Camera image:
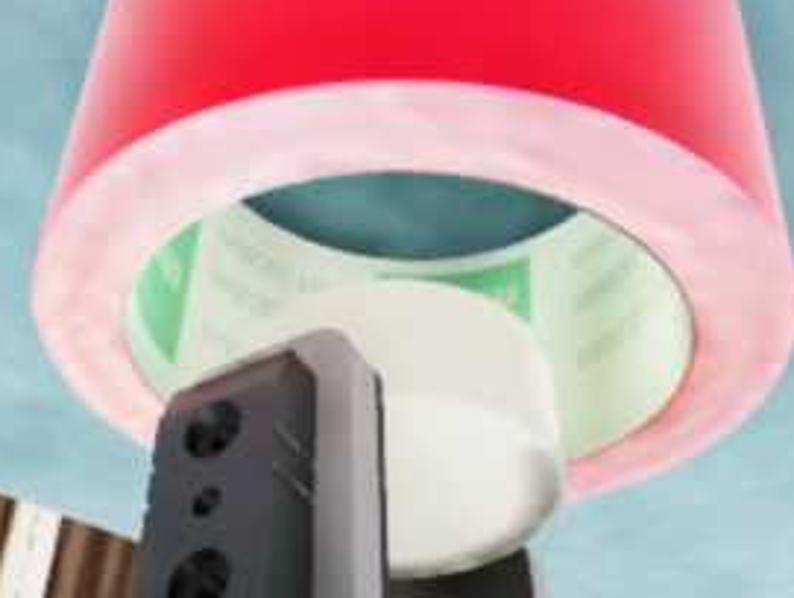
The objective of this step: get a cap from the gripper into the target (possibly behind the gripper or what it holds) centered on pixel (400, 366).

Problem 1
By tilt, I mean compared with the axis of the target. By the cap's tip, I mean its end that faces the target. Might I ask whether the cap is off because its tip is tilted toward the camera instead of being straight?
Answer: No

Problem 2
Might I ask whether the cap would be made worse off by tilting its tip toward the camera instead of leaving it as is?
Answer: No

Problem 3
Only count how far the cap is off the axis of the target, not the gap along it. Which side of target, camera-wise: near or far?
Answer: Near.

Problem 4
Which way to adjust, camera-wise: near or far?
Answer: Far.

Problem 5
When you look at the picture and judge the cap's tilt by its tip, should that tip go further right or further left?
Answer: The tip should go further right.

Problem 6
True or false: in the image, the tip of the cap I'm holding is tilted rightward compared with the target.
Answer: False

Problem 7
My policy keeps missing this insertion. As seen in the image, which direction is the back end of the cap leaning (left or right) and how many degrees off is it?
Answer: Right, 3 degrees

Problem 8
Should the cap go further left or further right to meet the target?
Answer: right

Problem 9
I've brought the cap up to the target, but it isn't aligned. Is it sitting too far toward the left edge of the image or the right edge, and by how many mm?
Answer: The left edge, 1.1 mm

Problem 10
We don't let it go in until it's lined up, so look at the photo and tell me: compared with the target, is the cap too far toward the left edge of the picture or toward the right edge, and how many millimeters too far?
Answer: Toward the left edge, 1.1 mm
